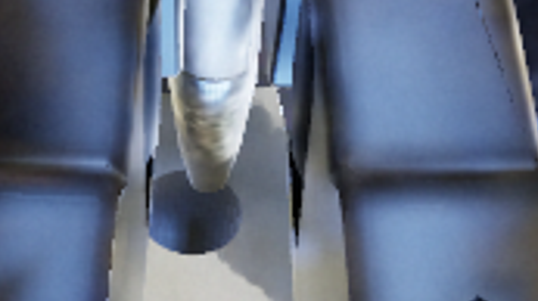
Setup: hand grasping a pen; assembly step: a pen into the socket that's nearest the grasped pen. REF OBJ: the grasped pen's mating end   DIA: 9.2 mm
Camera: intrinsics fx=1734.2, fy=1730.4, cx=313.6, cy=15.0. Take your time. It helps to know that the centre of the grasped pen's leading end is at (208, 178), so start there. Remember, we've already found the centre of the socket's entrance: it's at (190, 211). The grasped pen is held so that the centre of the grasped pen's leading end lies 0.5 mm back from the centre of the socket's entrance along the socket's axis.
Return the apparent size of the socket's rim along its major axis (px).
105

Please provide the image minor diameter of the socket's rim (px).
84

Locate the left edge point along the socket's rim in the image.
(138, 203)

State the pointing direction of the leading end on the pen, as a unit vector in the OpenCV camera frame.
[-0.07, 0.68, 0.73]

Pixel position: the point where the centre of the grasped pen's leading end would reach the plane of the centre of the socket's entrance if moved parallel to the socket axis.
(207, 181)

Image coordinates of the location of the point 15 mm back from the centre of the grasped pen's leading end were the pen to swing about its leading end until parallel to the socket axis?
(223, 89)

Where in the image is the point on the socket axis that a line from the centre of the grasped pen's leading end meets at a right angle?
(190, 208)

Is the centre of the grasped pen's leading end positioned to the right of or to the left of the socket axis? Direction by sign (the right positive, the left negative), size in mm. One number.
1.3

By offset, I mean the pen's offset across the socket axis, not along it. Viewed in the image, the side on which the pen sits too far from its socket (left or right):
Right

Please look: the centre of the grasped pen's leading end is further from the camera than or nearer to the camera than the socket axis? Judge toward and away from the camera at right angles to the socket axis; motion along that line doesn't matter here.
further

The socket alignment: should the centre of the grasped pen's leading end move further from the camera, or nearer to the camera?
nearer

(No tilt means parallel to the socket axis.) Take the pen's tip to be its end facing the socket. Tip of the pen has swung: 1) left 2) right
2

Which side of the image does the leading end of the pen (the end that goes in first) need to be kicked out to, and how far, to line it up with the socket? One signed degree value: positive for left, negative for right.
4°
